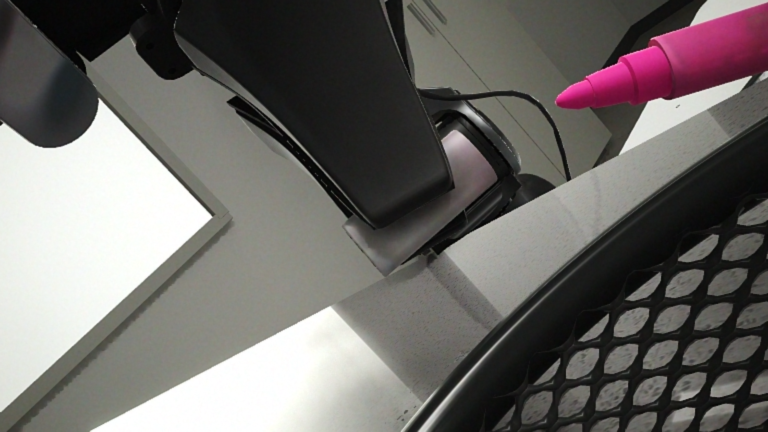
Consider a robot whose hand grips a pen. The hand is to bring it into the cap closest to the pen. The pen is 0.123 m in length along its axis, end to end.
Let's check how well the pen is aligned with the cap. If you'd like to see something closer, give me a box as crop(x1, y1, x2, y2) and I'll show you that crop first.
crop(430, 0, 720, 290)
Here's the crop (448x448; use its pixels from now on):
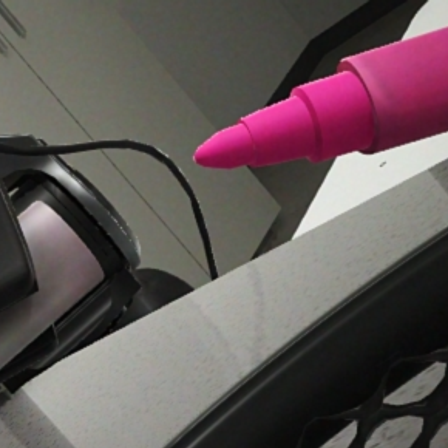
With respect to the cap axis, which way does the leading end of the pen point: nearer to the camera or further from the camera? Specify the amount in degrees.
Further, 2 degrees
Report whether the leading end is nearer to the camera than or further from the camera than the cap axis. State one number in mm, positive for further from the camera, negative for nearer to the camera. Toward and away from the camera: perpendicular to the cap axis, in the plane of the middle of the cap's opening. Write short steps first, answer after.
Leading end at (195, 159), cap at (69, 241)
Gap along the axis ≈ 22.3 mm
Pushed straight in, it lands at (82, 256)
Its miss has a component of 0.4 px further from the camera
Scale that way ≈ 1.32 px/mm
Offset = 0.4 / 1.32 = 0.3 mm
So: 0.3
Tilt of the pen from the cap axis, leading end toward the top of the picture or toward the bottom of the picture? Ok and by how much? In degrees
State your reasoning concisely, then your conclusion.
Leading end at (195, 159)
30 mm back along its center line: (387, 100)
If it were straight, that would be at (344, 31)
The difference has a component of 80.2 px toward the bottom of the picture
At about 6.71 px/mm, that's 80.2 / 6.71 = 12.0 mm
Its back end leans asin(12.0 / 30) = 24° that way, so its leading end points toward the top of the picture
So: Up, 24 degrees
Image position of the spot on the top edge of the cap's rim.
(41, 208)
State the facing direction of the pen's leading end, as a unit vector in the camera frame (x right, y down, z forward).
[-0.96, 0.29, -0.01]
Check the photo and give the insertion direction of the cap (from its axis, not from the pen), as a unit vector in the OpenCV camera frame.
[-0.76, 0.65, -0.06]
